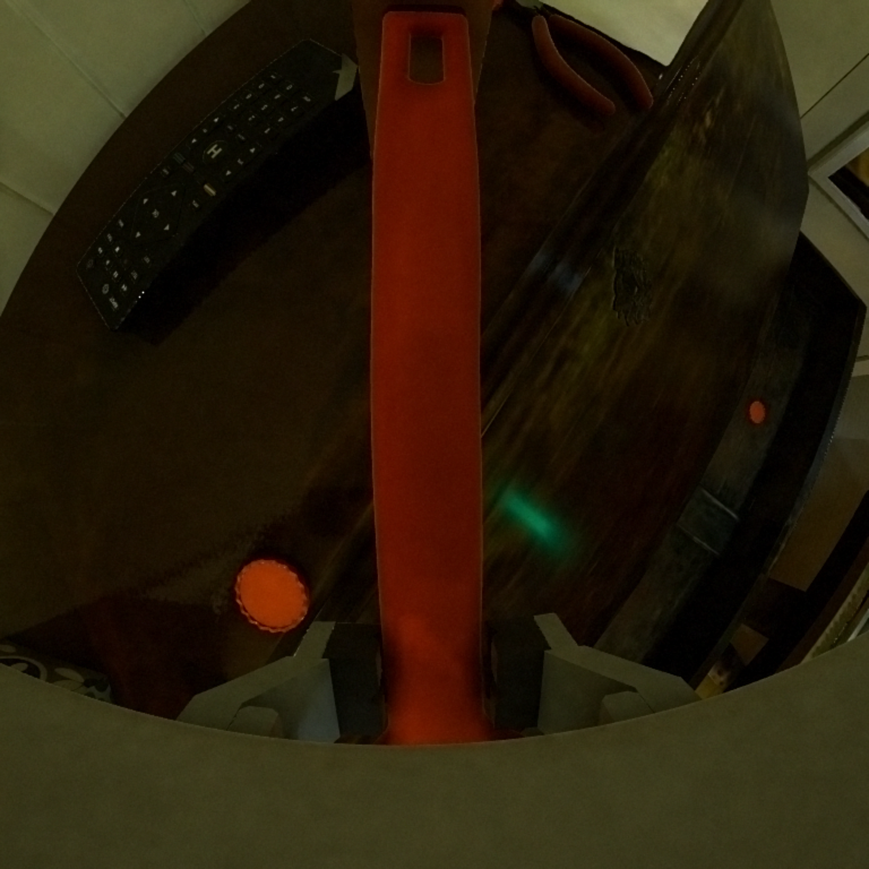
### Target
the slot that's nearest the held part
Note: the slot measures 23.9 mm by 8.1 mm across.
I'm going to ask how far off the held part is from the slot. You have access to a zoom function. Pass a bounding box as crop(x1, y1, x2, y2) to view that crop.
crop(340, 0, 610, 270)
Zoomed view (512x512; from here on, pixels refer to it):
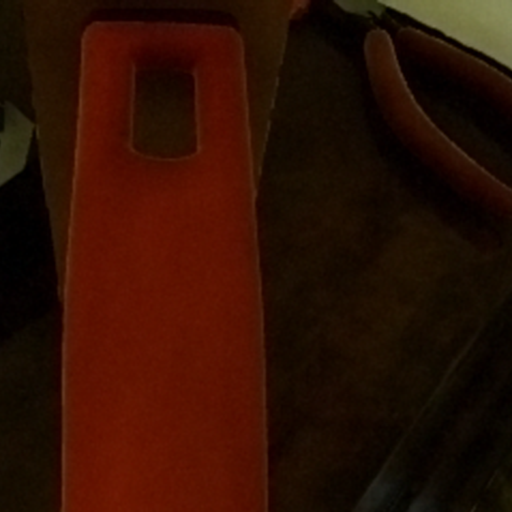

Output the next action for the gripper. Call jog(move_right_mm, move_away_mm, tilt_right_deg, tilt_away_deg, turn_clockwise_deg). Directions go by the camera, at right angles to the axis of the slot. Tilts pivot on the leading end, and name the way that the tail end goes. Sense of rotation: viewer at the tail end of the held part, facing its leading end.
jog(-0.3, 4.4, 0, -1, -2)

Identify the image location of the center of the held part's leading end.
(162, 31)

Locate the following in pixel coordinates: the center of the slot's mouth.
(160, 27)

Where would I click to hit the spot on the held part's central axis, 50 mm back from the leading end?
(166, 274)

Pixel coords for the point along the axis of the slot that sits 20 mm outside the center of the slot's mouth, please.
(162, 100)

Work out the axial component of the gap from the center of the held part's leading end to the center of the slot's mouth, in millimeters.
7.7 mm

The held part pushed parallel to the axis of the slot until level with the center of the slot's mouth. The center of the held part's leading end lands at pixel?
(161, 6)

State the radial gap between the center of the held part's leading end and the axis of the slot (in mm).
4.4 mm
